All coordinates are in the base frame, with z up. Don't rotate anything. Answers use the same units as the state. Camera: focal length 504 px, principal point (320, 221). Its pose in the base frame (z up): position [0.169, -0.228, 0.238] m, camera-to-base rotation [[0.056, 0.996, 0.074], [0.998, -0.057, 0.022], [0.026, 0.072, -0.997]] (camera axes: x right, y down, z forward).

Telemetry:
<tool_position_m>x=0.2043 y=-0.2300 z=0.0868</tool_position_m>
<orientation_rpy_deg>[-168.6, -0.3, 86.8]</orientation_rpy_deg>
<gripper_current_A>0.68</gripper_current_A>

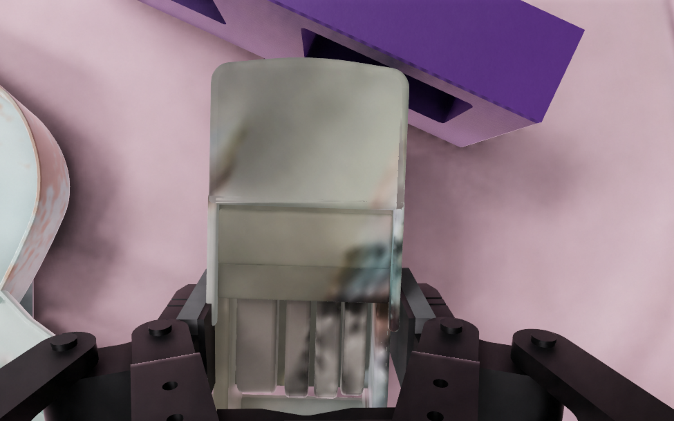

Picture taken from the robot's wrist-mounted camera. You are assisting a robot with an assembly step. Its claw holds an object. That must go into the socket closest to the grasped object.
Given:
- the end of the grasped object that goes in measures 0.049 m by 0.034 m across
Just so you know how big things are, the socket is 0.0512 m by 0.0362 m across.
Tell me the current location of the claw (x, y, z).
x=0.2043 y=-0.2300 z=0.0868
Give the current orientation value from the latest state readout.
[-168.6, -0.3, 86.8]
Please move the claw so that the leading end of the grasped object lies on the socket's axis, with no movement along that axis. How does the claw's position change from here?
x=0.0087 y=0.0169 z=-0.0135
